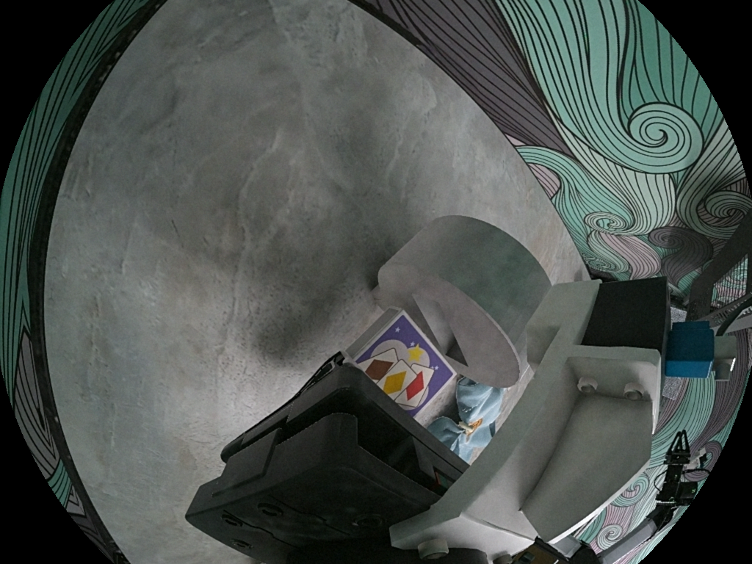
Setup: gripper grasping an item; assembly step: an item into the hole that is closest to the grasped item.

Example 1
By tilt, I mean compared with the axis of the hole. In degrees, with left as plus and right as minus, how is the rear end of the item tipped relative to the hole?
+2.0°
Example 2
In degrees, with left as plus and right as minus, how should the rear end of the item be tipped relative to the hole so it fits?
-2.0°
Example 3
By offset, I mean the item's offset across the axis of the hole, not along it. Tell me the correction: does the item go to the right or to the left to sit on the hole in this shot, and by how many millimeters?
To the right, 5 millimeters
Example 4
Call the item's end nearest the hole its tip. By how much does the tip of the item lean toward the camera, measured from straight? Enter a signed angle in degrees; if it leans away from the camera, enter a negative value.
4.2°
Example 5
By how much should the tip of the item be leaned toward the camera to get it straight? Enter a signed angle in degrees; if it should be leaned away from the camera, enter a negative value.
-4.2°
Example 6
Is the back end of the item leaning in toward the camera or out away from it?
away
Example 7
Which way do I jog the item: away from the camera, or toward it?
toward
